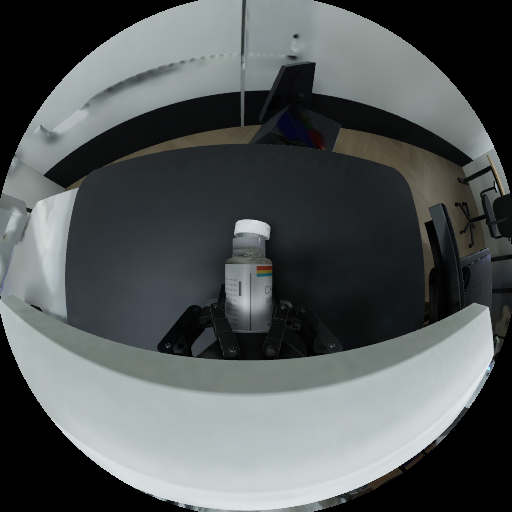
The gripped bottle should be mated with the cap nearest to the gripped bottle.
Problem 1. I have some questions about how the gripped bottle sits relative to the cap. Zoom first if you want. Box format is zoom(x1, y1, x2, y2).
zoom(170, 210, 340, 380)
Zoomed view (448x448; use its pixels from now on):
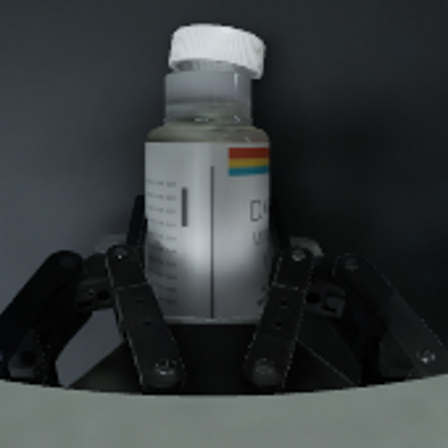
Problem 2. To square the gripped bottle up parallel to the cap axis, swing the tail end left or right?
Left
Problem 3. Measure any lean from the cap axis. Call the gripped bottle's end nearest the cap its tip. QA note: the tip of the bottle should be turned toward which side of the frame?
Right
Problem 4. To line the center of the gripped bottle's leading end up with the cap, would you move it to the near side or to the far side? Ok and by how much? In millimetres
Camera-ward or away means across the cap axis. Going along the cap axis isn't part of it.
Can't tell exactly from this view: probably between 8 mm to the near side and 13 mm to the far side. A closer look or another angle would help.
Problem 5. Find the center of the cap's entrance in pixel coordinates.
(215, 71)
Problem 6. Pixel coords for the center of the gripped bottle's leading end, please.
(208, 76)
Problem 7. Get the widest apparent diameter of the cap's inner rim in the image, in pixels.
82 px
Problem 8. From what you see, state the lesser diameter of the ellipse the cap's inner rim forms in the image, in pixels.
18 px
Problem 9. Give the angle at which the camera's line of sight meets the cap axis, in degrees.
77°
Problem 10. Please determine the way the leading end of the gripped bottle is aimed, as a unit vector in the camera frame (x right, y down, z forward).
[0.01, -1.00, 0.04]
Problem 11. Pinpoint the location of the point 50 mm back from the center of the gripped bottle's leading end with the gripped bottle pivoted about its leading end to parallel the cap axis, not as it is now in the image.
(192, 198)
